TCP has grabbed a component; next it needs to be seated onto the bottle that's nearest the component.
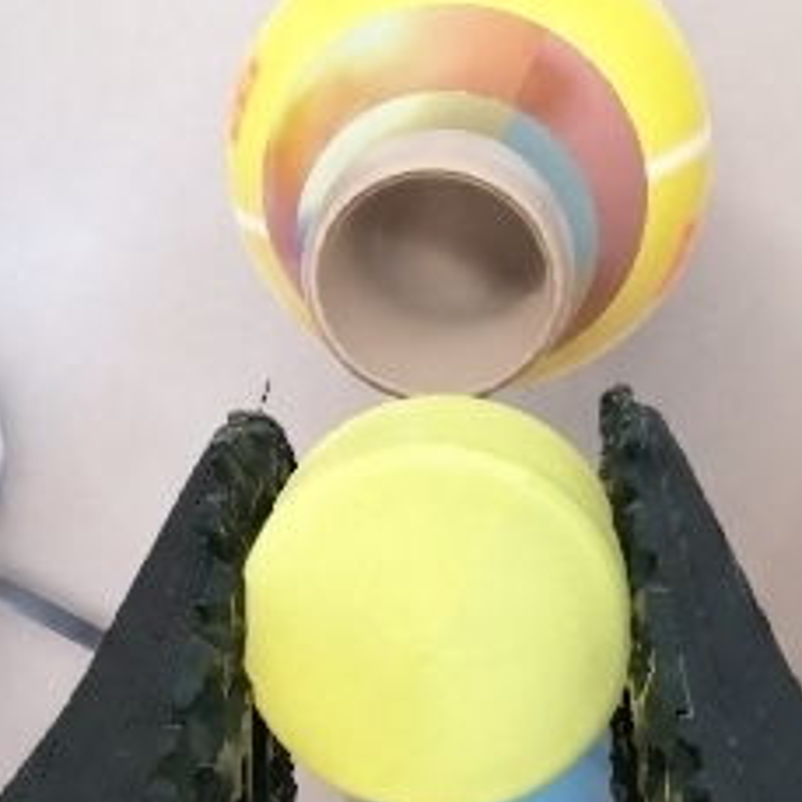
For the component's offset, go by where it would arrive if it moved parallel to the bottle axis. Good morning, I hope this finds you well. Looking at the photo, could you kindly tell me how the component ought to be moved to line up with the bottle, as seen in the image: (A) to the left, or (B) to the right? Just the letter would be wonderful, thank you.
A
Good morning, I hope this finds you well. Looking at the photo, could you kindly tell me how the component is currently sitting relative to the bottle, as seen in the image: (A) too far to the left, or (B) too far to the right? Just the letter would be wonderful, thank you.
B
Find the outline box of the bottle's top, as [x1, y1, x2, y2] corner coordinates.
[305, 161, 564, 405]
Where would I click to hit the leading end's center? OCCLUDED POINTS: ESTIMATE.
[445, 570]
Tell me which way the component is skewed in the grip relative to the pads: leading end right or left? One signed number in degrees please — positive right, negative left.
2
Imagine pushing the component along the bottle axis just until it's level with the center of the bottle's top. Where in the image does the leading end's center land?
[463, 446]
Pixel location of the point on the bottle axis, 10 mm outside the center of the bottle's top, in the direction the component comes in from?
[424, 322]
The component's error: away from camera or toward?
Away from the camera.
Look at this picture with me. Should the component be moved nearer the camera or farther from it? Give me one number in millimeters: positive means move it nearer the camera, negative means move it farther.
+16 mm
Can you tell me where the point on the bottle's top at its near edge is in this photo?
[456, 162]
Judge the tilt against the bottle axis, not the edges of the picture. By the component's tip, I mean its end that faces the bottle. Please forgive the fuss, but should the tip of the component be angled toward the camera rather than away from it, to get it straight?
Yes
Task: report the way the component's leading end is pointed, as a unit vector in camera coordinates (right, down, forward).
[0.11, -0.32, 0.94]
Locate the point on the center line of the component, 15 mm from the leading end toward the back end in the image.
[433, 636]
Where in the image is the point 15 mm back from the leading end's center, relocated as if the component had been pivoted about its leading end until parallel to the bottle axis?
[429, 674]
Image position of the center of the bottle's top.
[434, 287]
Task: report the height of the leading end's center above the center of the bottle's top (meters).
0.024 m
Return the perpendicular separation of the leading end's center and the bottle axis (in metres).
0.017 m
